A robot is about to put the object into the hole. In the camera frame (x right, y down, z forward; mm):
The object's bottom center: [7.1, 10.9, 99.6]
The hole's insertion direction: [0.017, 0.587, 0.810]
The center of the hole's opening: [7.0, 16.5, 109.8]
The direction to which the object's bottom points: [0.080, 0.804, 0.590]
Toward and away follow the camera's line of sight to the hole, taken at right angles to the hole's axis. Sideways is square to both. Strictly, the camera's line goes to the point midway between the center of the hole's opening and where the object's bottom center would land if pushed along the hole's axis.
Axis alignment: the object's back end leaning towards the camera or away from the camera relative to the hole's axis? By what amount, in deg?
away, 17°
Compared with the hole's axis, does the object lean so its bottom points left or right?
right
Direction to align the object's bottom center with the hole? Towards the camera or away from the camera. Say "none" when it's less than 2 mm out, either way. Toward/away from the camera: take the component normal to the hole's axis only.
none
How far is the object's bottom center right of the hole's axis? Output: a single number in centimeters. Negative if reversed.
+0.05
